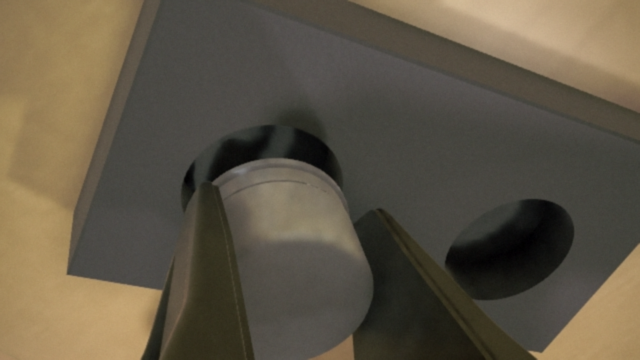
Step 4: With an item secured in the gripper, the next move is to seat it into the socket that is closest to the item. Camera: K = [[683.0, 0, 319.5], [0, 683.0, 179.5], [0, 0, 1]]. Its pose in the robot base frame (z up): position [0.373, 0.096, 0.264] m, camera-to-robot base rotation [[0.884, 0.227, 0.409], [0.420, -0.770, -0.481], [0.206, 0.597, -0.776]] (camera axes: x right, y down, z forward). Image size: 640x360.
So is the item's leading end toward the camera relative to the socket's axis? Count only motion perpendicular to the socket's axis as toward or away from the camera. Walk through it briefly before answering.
Leading end at (270, 225), socket at (263, 193)
Gap along the axis ≈ 6.1 mm
Pushed straight in, it lands at (265, 206)
Its miss has a component of 12.7 px away from the camera
Scale that way ≈ 3.75 px/mm
Offset = 12.7 / 3.75 = 3.4 mm
Answer: No

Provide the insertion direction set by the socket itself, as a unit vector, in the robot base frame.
[0.00, 0.00, -1.00]

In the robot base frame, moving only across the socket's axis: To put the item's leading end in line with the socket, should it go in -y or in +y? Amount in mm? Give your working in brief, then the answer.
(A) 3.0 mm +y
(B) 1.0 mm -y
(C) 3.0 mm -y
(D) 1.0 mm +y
Move right ≈ 0.2 mm, along [0.84, 0.54, 0.00]
Move away from the camera ≈ -3.4 mm, along [0.54, -0.84, 0.00]
y: 0.2 × 0.54 + -3.4 × -0.84 = 3.0 mm
Answer: A

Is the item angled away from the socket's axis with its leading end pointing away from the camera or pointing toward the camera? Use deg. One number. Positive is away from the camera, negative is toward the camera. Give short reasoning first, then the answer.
If it were straight, the item would be seen about 42° from end-on
It's seen about 38° from end-on
Its rear end leans 42 - 38 = 4° toward the camera, so its leading end points away from the camera
Answer: 4

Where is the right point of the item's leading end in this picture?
(347, 207)

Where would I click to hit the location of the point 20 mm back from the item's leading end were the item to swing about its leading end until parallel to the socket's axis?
(286, 298)
